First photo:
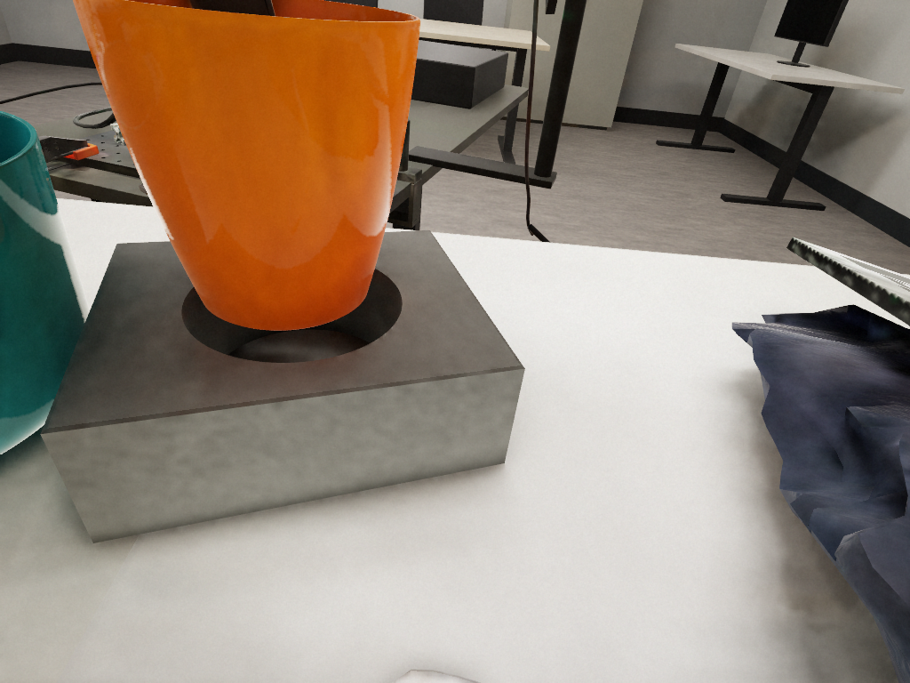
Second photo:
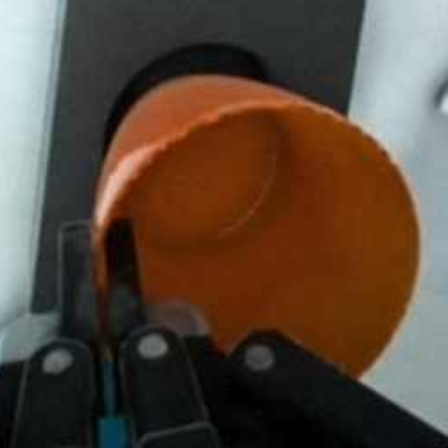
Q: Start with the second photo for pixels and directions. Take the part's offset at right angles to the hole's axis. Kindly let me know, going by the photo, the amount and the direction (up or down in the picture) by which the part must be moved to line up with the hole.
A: Up, 1.8 mm
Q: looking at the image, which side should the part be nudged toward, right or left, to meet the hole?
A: right
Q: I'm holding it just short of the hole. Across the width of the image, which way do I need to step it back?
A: To the right.
